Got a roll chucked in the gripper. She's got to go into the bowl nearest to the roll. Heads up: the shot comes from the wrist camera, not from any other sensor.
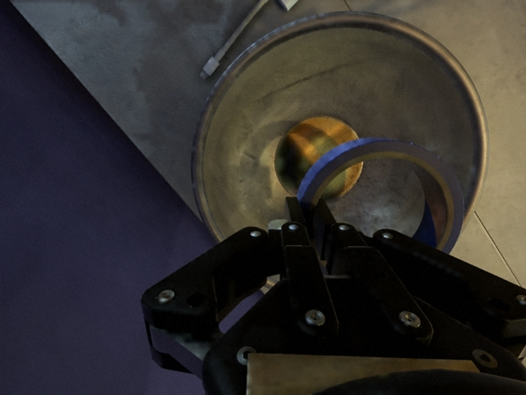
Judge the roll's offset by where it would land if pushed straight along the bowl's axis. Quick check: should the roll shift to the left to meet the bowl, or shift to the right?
It should shift to the left.

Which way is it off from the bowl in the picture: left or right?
Right

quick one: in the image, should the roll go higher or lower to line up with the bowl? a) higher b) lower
a

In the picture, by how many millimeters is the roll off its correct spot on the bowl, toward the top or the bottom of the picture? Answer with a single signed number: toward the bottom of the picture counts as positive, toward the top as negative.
+19.4 mm

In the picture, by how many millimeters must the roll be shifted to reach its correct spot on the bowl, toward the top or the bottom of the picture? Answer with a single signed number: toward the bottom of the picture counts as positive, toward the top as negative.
-19.4 mm
